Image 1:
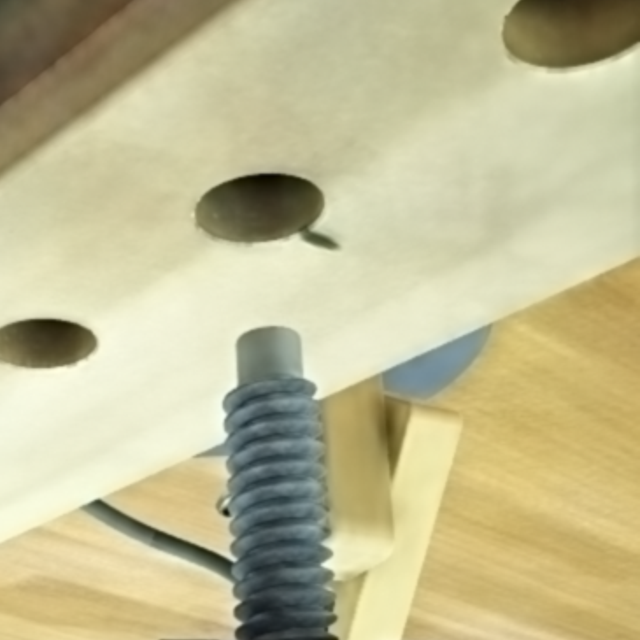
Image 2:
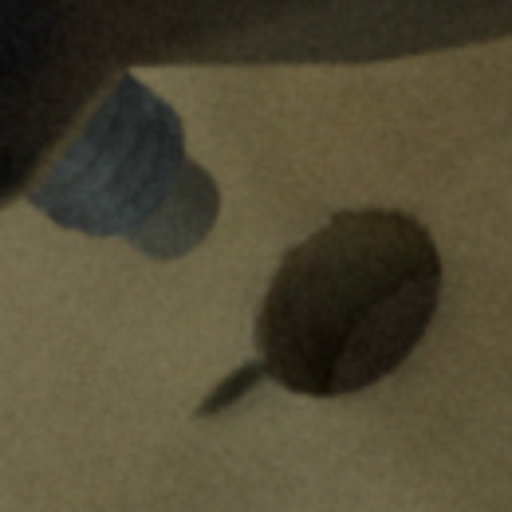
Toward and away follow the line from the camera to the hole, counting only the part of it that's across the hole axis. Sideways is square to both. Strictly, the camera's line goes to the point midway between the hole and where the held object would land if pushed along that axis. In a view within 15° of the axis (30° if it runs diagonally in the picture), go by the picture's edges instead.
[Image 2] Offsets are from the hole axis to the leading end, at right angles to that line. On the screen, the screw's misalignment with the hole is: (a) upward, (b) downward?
(b) downward
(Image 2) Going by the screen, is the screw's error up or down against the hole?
The error is down on the screen.
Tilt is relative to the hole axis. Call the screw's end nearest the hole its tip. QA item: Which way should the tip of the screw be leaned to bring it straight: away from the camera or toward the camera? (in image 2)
The tip should be leaned 3° away from the camera.
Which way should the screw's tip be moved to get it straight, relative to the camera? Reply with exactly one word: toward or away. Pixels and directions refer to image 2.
away
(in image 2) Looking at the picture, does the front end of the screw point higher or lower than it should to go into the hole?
higher
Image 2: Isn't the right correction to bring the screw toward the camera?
Yes
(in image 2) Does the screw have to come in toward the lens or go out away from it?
in
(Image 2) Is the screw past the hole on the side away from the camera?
Yes
